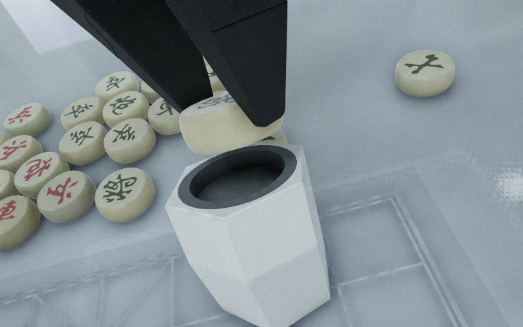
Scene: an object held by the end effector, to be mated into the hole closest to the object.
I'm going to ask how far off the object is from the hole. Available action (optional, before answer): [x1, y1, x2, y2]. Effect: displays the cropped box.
[160, 40, 360, 240]
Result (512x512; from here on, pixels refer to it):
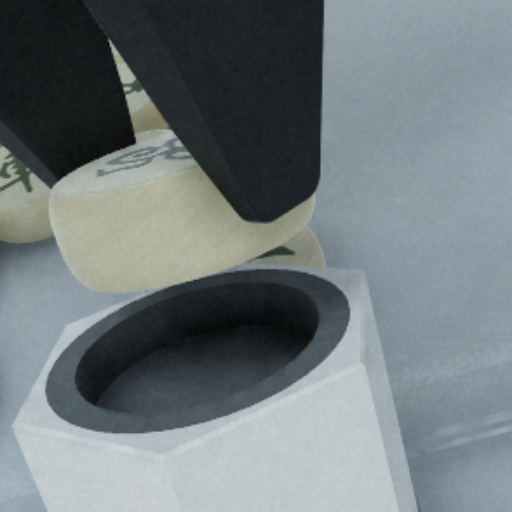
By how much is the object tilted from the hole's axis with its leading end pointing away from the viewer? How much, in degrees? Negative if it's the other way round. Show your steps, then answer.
Leading end at (196, 243)
10 mm back along its center line: (175, 175)
If it were straight, that would be at (177, 177)
The difference has a component of 2.3 px away from the viewer
At about 2.14 px/mm, that's 2.3 / 2.14 = 1.1 mm
Its back end leans asin(1.1 / 10) = 6° that way, so its leading end points toward the viewer
=> -6
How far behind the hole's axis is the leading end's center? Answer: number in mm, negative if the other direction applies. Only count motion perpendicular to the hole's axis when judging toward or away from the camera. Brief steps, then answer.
Leading end at (196, 243), hole at (196, 341)
Gap along the axis ≈ 16.4 mm
Pushed straight in, it lands at (226, 342)
Its miss has a component of 10.3 px toward the viewer
Scale that way ≈ 2.97 px/mm
Offset = 10.3 / 2.97 = 3.5 mm
=> -3.5
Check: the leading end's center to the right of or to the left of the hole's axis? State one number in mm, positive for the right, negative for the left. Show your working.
Leading end at (196, 243), hole at (196, 341)
Gap along the axis ≈ 16.4 mm
Pushed straight in, it lands at (226, 342)
Its miss has a component of 28.8 px to the right
Scale that way ≈ 6.69 px/mm
Offset = 28.8 / 6.69 = 4.3 mm
=> 4.3
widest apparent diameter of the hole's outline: 254 px
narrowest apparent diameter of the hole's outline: 112 px
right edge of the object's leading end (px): (314, 206)
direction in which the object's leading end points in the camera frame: [0.27, 0.90, 0.34]
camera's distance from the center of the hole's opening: 15.3 cm
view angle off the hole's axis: 64°
